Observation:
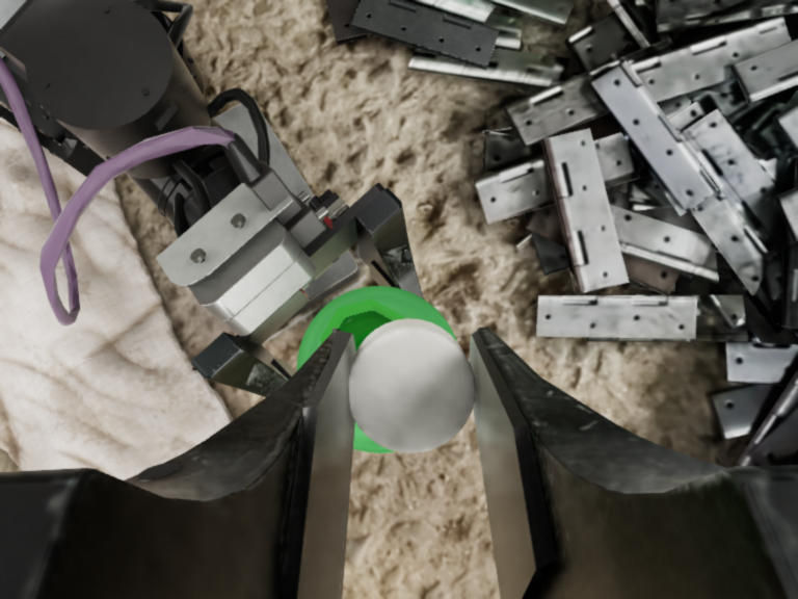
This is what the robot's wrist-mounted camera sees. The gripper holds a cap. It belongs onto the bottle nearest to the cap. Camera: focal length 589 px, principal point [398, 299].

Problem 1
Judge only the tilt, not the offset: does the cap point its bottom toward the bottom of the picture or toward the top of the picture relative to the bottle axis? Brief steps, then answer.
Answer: Bottom at [409, 376]
10 mm back along its center line: [410, 386]
If it were straight, that would be at [409, 374]
The difference has a component of 11.6 px toward the bottom of the picture
At about 4.23 px/mm, that's 11.6 / 4.23 = 2.7 mm
Its top leans asin(2.7 / 10) = 16° that way, so its bottom points toward the top of the picture
=> Up
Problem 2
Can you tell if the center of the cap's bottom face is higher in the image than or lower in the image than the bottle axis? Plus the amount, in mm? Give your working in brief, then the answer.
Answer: Bottom at [409, 376], bottle at [365, 343]
Gap along the axis ≈ 5.9 mm
Pushed straight on, it lands at [409, 377]
Its miss has a component of 33.5 px toward the bottom of the picture
Scale that way ≈ 3.77 px/mm
Offset = 33.5 / 3.77 = 8.9 mm
=> Lower, 8.9 mm
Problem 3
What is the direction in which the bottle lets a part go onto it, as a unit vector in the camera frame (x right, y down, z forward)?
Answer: [0.01, 0.18, 0.98]
